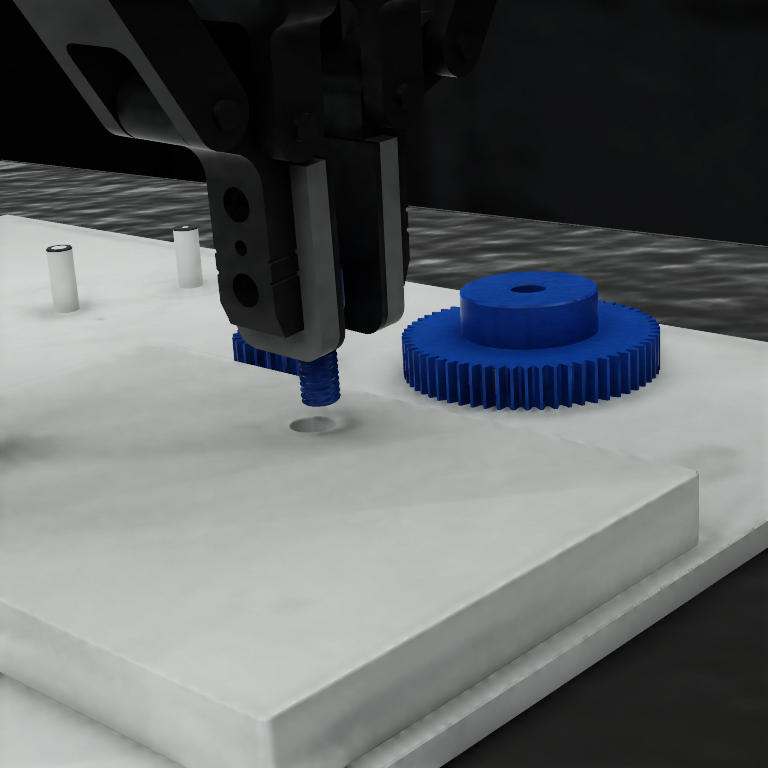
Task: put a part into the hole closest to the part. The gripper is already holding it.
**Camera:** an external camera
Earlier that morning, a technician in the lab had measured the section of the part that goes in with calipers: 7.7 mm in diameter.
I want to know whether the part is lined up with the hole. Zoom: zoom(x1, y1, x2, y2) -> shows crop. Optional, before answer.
zoom(270, 350, 390, 470)
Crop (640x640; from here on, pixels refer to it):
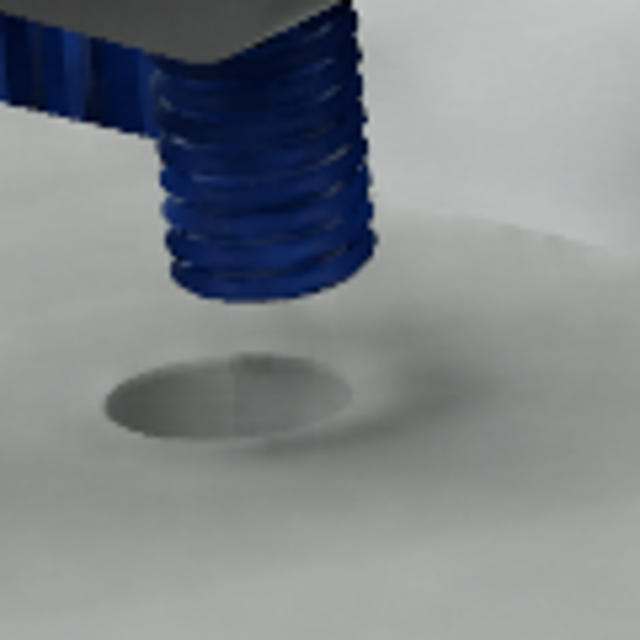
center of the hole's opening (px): [229, 392]
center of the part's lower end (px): [272, 259]
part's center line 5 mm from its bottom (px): [261, 135]
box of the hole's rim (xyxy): [108, 351, 350, 434]
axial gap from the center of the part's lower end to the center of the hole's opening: 4 mm
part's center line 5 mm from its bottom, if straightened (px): [262, 130]
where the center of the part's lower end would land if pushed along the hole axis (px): [280, 369]

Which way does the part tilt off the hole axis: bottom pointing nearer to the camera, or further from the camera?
further

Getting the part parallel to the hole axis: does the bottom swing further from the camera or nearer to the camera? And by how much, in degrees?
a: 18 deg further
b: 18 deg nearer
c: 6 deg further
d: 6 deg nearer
d

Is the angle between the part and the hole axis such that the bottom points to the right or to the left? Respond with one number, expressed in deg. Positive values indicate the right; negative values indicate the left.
0

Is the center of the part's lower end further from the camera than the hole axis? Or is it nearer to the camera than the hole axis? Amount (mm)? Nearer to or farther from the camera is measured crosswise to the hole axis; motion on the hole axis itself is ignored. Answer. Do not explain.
further, 2 mm

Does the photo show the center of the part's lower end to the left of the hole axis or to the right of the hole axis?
right
